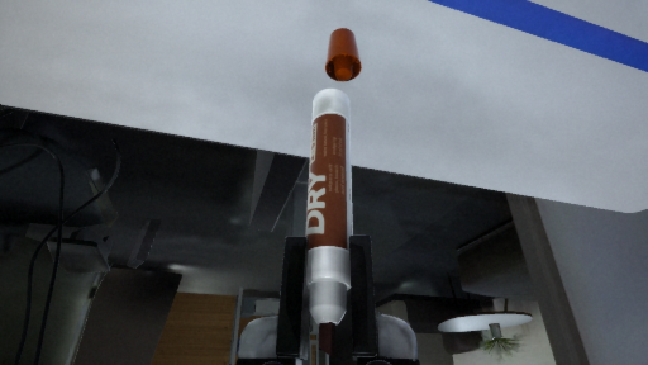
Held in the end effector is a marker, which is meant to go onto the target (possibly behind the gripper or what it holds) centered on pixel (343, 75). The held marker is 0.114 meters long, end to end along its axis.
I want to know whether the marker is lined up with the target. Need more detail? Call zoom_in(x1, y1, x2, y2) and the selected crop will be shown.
zoom_in(280, 30, 420, 170)
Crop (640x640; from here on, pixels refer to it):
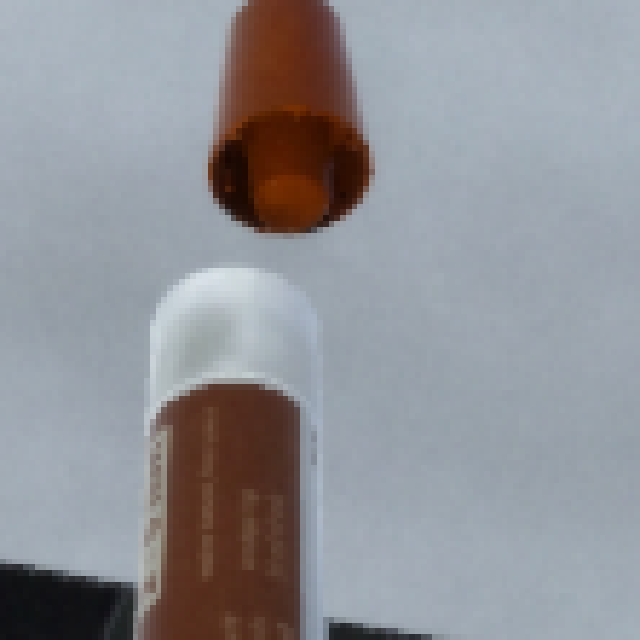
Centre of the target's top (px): (291, 207)
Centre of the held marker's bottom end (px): (235, 329)
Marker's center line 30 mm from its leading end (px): (231, 542)
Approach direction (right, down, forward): [0.00, -0.87, 0.50]
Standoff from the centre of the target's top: 20 mm
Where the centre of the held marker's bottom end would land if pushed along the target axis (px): (233, 191)
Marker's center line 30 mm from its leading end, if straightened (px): (238, 564)

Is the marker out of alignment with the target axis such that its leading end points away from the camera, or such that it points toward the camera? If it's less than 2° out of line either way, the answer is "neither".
Away

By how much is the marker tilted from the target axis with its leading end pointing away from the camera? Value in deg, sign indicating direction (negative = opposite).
6

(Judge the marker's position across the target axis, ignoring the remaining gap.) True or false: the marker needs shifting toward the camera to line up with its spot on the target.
False
